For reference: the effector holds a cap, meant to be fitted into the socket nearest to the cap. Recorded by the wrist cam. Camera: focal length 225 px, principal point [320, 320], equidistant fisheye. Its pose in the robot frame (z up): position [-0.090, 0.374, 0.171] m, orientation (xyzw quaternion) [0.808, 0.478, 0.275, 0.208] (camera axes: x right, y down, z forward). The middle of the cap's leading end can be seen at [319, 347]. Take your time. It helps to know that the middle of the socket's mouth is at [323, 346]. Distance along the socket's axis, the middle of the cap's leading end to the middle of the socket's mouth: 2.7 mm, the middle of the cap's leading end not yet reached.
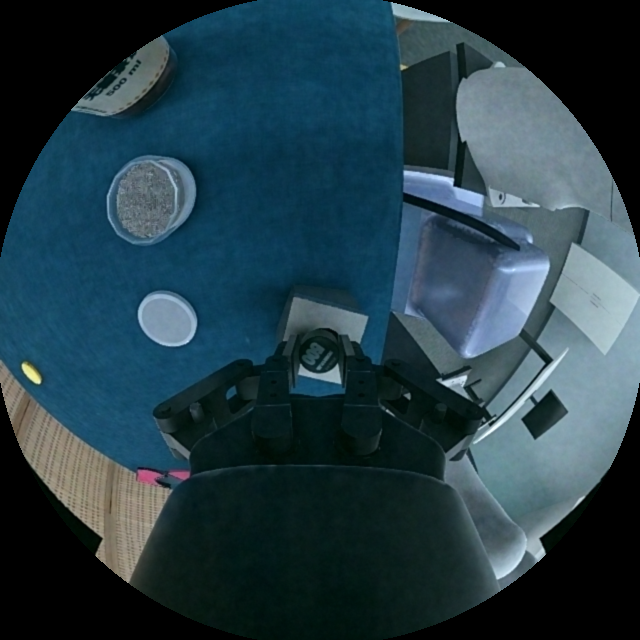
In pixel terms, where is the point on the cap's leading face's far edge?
[321, 364]

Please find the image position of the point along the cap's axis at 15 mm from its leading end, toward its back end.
[319, 356]

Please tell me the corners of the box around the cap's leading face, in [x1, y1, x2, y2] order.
[300, 329, 338, 364]

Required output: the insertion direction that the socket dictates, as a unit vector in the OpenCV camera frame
[-0.03, -0.21, 0.98]

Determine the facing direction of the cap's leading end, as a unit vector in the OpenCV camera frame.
[0.00, -0.28, 0.96]

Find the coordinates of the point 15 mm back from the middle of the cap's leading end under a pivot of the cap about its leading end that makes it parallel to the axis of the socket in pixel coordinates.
[319, 354]

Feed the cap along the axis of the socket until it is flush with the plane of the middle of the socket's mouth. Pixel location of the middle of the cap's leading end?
[319, 346]

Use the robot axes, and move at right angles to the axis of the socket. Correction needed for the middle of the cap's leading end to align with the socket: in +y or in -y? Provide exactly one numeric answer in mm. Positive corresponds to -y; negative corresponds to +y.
-2.9

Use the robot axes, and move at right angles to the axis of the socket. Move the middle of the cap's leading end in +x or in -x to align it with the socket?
+x

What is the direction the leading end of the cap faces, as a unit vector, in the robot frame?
[0.44, 0.06, -0.90]

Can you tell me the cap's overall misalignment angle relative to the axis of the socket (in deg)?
4°
